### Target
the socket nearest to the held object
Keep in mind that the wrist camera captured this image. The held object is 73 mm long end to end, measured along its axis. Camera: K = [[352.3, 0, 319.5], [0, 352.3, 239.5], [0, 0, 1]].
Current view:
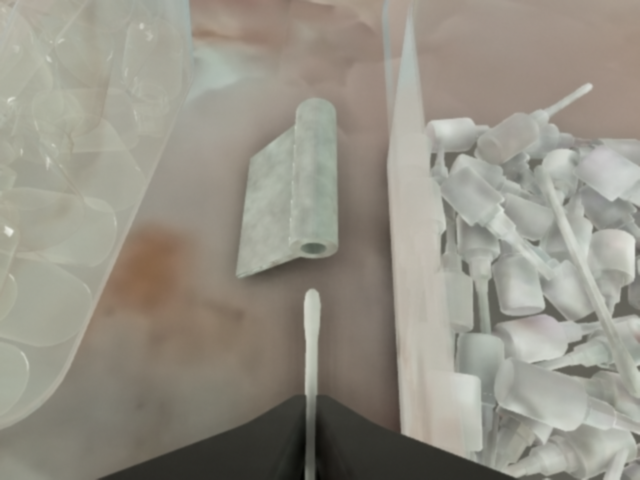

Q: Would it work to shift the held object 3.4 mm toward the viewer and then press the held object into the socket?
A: Not yet. Tilt the held object's tail end 8° toward the viewer, pivoting on its leading end. Then make that move, and push it straight in.
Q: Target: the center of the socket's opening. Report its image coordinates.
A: (313, 248)
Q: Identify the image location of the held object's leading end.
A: (312, 289)
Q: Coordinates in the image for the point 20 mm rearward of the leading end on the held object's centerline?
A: (311, 372)
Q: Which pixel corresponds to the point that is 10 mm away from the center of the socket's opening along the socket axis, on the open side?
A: (312, 285)
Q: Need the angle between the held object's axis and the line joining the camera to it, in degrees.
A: 79°
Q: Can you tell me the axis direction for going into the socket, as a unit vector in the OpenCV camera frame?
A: [0.01, -0.90, 0.45]
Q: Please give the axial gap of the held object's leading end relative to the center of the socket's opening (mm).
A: 9.9 mm
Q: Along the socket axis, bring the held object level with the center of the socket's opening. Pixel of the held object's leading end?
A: (313, 253)
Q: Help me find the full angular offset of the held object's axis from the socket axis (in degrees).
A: 8°
